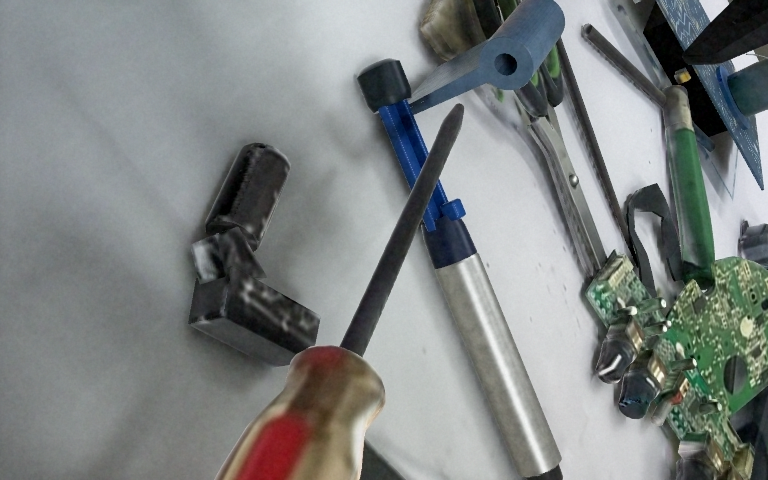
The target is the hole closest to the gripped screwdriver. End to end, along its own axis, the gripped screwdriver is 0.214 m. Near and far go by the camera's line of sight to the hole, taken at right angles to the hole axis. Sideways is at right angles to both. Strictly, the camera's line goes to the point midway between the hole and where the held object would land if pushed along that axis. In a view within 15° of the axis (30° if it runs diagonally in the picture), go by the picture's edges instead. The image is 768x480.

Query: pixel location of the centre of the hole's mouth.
(505, 64)
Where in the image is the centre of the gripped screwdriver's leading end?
(459, 107)
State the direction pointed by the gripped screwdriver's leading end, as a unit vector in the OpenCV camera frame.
[0.30, -0.59, 0.75]
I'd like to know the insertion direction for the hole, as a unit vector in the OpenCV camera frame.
[0.42, -0.56, 0.71]
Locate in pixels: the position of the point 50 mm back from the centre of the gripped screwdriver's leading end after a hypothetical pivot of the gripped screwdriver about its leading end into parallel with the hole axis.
(398, 183)
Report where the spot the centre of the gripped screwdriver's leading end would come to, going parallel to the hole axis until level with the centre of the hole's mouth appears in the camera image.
(480, 81)
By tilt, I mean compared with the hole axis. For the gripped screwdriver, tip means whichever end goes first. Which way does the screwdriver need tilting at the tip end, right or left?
Right
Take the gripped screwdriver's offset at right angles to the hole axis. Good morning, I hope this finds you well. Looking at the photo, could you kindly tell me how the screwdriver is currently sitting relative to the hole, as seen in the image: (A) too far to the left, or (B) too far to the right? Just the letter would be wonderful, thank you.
A
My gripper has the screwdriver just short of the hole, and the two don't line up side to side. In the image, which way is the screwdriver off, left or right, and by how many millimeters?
Left, 3.3 mm
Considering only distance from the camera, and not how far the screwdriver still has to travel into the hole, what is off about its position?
It is too far from the camera
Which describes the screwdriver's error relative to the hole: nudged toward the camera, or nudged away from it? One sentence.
It's nudged away from the camera.
